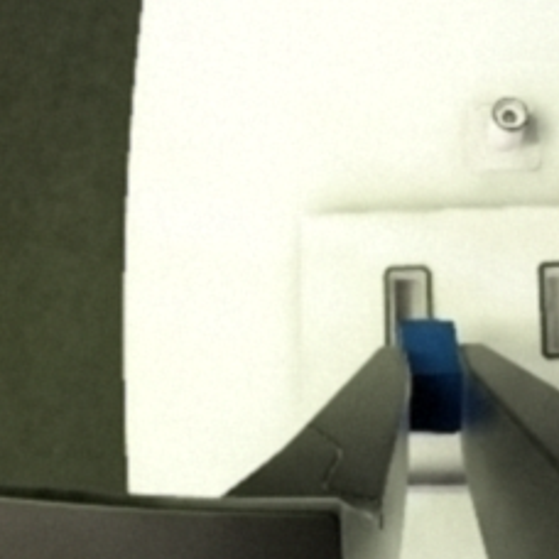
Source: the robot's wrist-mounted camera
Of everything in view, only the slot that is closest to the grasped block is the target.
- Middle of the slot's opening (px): x=408, y=315
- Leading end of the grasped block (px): x=422, y=364
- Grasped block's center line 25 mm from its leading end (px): x=433, y=401
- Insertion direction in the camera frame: [0.09, 0.09, 0.99]
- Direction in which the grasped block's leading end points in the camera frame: [0.02, -0.14, 0.99]
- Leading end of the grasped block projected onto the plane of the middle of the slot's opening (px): x=422, y=364
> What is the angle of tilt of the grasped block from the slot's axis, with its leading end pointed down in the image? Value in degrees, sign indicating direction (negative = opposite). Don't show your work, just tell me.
-13
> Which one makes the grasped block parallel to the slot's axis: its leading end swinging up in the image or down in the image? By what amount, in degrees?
Down, 13 deg
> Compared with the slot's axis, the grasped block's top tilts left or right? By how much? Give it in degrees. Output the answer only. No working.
Right, 4 deg
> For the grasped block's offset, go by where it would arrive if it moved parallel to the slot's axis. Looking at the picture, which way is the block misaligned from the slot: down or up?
Down
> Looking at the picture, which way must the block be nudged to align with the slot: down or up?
Up
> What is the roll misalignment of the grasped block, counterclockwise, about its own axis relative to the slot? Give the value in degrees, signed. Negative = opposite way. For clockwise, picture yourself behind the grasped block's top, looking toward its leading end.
-1
